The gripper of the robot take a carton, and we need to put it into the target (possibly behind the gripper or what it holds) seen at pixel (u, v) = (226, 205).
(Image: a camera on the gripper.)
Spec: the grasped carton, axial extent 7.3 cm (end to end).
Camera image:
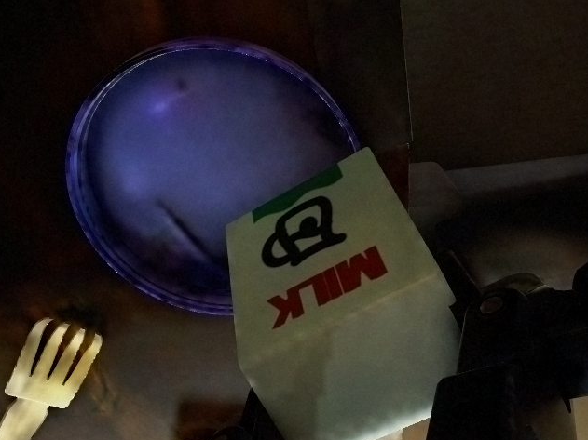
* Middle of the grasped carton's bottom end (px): (331, 238)
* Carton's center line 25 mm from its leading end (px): (347, 289)
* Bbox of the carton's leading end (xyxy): [224, 141, 422, 310]
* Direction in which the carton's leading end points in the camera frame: [-0.20, -0.73, 0.66]
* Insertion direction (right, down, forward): [-0.14, -0.62, 0.77]
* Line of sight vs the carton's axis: 40°
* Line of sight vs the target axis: 26°
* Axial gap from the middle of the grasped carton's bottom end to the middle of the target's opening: 7.3 mm
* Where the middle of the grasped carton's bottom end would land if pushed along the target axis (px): (328, 227)
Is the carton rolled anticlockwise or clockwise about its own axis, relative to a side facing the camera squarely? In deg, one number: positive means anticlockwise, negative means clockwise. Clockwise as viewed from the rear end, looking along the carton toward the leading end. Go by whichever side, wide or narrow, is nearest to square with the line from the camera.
13
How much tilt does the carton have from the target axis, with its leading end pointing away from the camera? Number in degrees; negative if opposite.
-9
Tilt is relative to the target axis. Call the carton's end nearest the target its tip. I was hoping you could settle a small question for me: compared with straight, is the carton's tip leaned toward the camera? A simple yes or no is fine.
Yes
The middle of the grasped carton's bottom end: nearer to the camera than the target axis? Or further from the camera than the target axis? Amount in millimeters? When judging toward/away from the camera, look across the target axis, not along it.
Further, 11.9 mm
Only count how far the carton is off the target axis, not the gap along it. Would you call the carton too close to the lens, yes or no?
No
